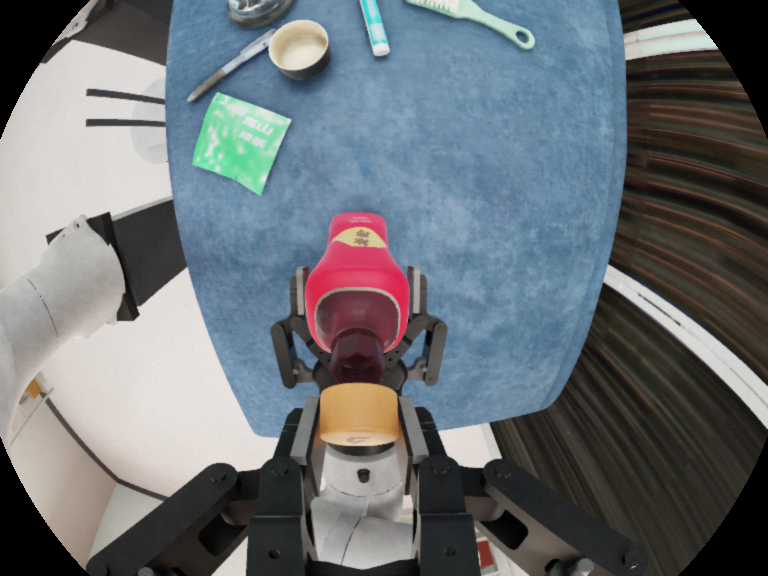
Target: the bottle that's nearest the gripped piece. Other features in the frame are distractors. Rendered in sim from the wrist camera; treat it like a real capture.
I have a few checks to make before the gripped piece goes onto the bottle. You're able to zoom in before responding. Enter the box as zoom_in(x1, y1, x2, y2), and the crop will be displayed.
zoom_in(240, 310, 400, 470)
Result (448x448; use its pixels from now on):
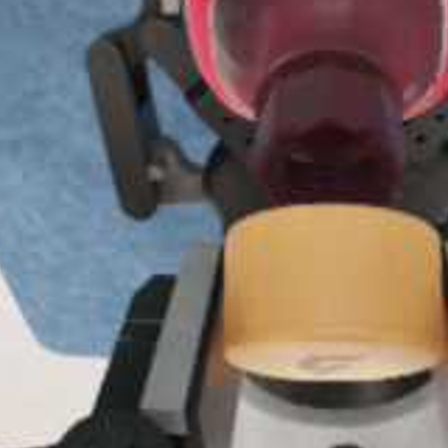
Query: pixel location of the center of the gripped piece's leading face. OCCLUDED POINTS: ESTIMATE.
(332, 243)
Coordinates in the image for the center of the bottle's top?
(329, 176)
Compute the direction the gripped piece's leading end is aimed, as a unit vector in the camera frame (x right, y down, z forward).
[-0.04, -0.74, 0.67]
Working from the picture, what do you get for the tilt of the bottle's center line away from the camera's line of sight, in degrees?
43 deg
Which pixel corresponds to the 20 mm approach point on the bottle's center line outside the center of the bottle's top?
(331, 270)
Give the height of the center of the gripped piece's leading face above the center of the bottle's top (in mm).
16.9 mm
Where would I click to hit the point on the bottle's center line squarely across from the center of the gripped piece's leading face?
(331, 254)
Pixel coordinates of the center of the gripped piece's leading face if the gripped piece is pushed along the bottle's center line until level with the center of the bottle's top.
(331, 165)
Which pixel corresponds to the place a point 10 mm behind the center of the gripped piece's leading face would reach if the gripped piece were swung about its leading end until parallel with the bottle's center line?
(334, 297)
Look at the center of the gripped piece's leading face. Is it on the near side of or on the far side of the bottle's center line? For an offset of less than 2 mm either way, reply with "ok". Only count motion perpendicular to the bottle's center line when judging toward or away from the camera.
near side
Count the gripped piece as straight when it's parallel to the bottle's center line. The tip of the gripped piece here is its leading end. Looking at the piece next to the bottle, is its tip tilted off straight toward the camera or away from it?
Its tip is tilted off toward the camera.
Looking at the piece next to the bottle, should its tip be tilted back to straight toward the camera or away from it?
Its tip should be tilted back away from the camera.
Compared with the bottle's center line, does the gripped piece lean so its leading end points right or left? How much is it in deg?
right, 1 deg
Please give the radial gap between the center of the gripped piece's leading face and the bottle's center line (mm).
2.5 mm
